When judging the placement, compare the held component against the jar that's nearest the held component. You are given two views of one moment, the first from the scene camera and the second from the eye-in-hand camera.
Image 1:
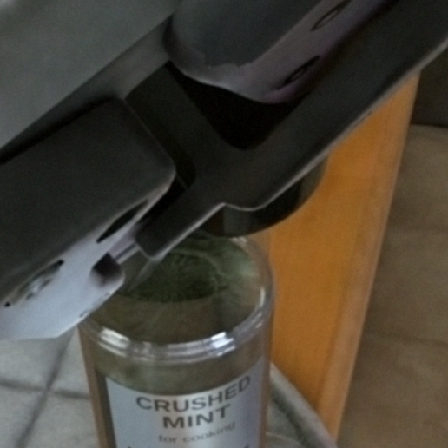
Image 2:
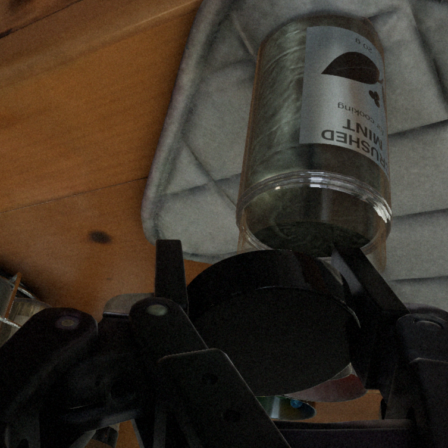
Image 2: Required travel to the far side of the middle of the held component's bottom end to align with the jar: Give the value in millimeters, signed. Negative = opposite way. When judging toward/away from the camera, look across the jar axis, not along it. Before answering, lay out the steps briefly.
Image 2: leading end at (263, 309), jar at (308, 260)
Image 1: leading end at (211, 140), jar at (170, 237)
Let g be the gap along the axis, d the offset away from image 2's camera, and s the offset to the right in image 2
s ≈ -11.1 mm
In image 2 it looks 13.7 mm out along the axis: 0.85 g + 0.52 d + 0.02 s = 13.7
In image 1 it looks 9.0 mm across the axis (right is positive): -0.73 d - 0.68 s = 9.0
Solving: g = 17.6 mm, d = -2.0 mm
Final answer: 2.0
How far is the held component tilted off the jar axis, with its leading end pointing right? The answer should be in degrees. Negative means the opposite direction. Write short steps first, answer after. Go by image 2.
Leading end at (263, 309)
10 mm back along its center line: (268, 340)
If it were straight, that would be at (260, 344)
The difference has a component of 8.5 px right
At about 4.04 px/mm, that's 8.5 / 4.04 = 2.1 mm
Its rear end leans asin(2.1 / 10) = 12° that way, so its leading end points left
Final answer: -12
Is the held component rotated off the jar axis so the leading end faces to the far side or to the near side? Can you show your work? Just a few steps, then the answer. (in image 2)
Leading end at (263, 309)
10 mm back along its center line: (268, 340)
If it were straight, that would be at (260, 344)
The difference has a component of 3.6 px to the near side
At about 1.61 px/mm, that's 3.6 / 1.61 = 2.2 mm
Its rear end leans asin(2.2 / 10) = 13° that way, so its leading end points to the far side
Final answer: Far side
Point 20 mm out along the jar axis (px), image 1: (165, 153)
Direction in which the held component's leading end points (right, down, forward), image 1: [0.04, 0.39, 0.92]
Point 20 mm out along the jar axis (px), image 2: (305, 326)
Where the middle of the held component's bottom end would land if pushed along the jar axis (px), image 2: (268, 253)
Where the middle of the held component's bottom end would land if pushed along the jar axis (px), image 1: (212, 213)
